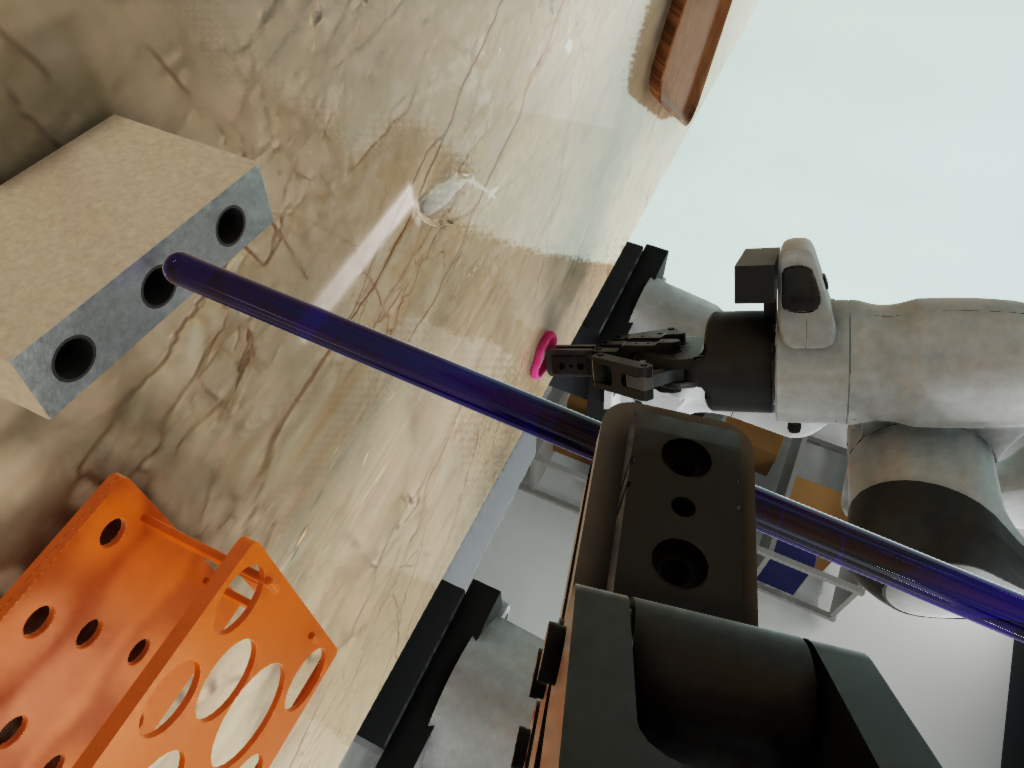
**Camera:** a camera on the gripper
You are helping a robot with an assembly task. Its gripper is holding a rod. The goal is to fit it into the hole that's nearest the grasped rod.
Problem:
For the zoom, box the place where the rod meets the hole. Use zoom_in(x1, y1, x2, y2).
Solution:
zoom_in(110, 190, 300, 380)
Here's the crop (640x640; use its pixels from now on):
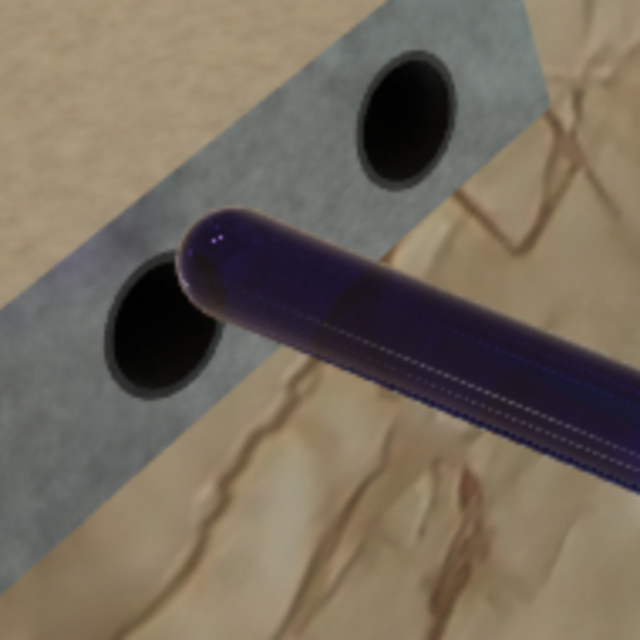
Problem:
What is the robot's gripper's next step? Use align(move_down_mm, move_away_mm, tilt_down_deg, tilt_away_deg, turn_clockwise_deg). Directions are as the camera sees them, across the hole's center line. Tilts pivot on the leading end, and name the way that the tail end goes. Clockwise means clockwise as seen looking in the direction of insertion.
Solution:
align(4.7, 2.8, -1, -1, 0)
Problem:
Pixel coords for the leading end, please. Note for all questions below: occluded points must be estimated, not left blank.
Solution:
(195, 247)
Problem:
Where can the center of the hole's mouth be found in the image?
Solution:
(166, 325)
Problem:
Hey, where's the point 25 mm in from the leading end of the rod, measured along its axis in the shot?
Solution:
(565, 400)
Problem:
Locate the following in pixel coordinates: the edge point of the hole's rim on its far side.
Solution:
(211, 342)
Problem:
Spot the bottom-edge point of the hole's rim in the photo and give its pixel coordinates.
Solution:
(140, 387)
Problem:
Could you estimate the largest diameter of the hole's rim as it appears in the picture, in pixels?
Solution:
134 px
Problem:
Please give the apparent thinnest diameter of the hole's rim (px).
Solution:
97 px
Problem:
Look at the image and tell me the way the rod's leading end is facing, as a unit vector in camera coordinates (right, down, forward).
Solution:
[-0.90, -0.36, 0.25]
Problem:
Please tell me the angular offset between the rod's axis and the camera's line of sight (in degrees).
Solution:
50°
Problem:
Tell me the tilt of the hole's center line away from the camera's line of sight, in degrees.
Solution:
49°
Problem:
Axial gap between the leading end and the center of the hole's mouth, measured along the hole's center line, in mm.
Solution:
2.3 mm
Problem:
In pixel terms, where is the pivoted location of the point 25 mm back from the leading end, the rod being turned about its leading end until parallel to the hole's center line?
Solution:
(566, 391)
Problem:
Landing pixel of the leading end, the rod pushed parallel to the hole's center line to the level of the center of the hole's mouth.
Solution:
(163, 234)
